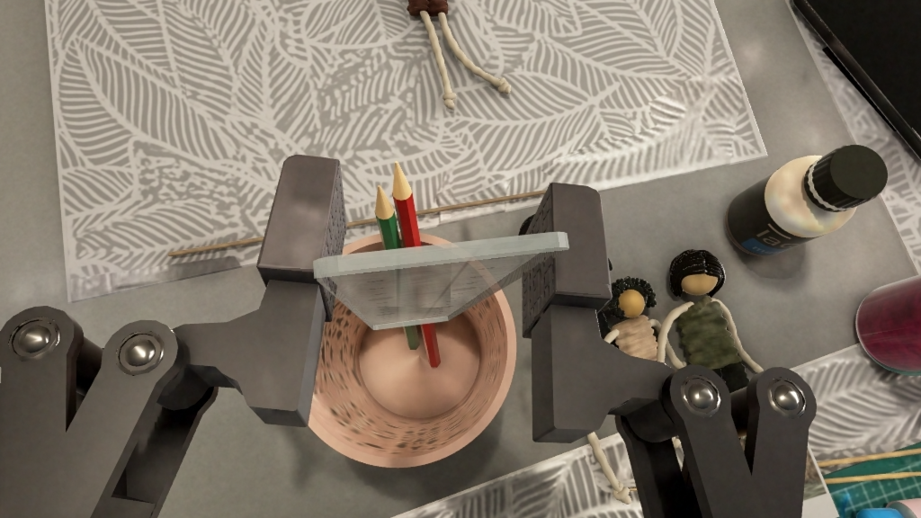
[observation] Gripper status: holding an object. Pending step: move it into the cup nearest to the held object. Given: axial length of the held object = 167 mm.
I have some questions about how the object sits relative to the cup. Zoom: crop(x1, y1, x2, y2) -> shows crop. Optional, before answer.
crop(230, 100, 640, 510)
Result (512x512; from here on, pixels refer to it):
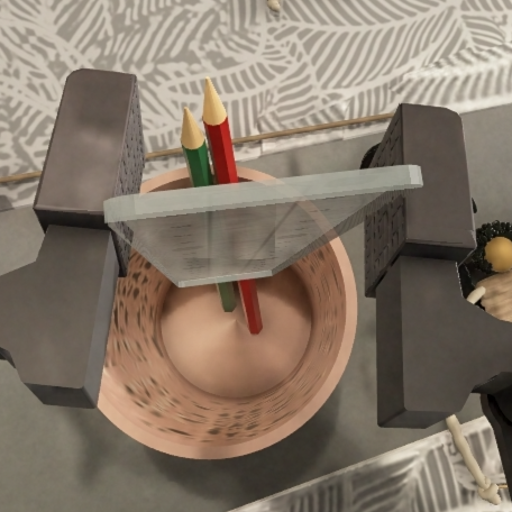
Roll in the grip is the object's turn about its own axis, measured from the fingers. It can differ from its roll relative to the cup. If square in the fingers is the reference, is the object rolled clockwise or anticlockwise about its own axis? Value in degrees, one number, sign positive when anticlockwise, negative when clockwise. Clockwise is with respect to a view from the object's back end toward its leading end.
+12
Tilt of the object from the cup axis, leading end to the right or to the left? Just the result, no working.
left
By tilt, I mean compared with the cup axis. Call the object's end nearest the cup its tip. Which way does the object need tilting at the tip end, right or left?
Right
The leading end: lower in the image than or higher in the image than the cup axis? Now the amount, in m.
0.0082 m higher
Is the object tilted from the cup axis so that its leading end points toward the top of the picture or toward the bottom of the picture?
up
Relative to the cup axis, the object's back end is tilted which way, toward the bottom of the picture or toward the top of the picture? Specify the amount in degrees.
3° down
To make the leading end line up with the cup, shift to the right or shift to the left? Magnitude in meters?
0.0045 m left
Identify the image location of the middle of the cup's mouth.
(211, 305)
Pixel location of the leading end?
(225, 279)
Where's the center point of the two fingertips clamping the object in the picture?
(261, 149)
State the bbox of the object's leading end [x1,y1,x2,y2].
[179, 270, 270, 287]
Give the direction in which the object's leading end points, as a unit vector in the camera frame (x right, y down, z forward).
[-0.11, 0.16, 0.98]
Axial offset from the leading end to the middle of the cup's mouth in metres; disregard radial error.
Unclear when looking along the axis: about 0.0000 to 0.0120 m. A side view would help.
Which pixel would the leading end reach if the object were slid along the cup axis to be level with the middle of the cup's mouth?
(225, 279)
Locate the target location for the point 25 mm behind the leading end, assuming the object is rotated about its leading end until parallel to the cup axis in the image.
(218, 270)
